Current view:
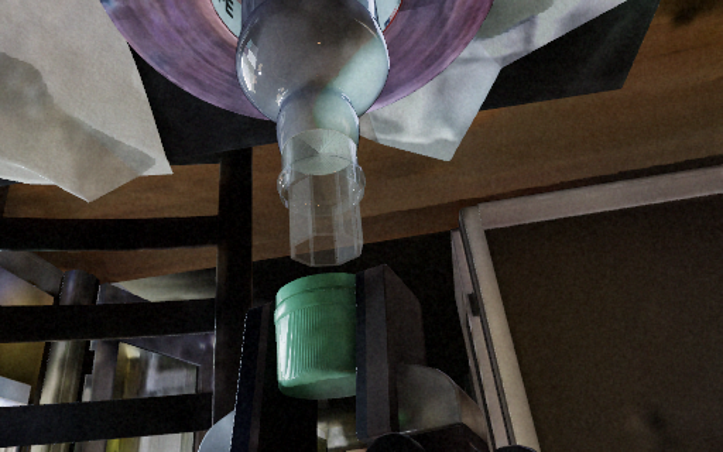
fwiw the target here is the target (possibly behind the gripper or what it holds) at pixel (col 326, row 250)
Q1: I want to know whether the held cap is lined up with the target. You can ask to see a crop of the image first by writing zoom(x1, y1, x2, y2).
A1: zoom(190, 142, 500, 452)
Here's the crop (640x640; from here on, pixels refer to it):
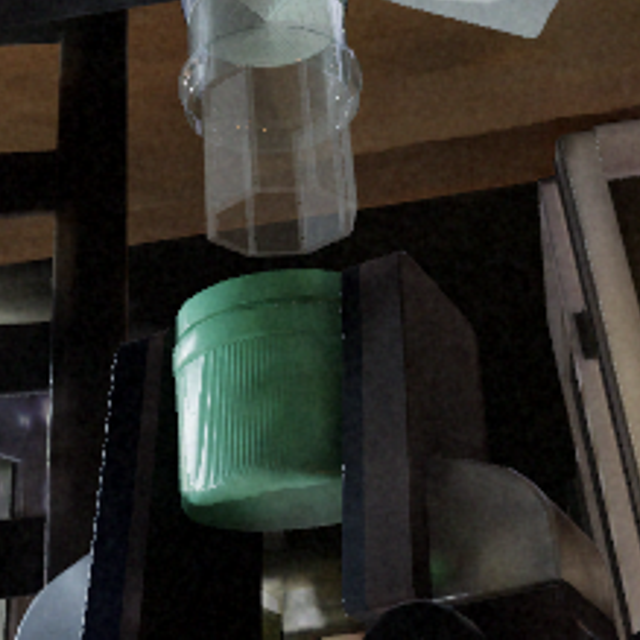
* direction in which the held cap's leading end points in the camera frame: [-0.11, -0.86, 0.50]
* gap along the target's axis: 1.45 cm
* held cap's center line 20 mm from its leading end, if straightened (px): (294, 482)
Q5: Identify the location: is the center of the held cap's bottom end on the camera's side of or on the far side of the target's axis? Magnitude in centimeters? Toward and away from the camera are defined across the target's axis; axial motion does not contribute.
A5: camera's side, 0.48 cm
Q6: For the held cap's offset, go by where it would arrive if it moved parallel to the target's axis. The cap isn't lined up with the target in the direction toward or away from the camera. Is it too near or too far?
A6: Too near
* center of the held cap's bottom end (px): (282, 313)
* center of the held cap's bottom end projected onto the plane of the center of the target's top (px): (275, 206)
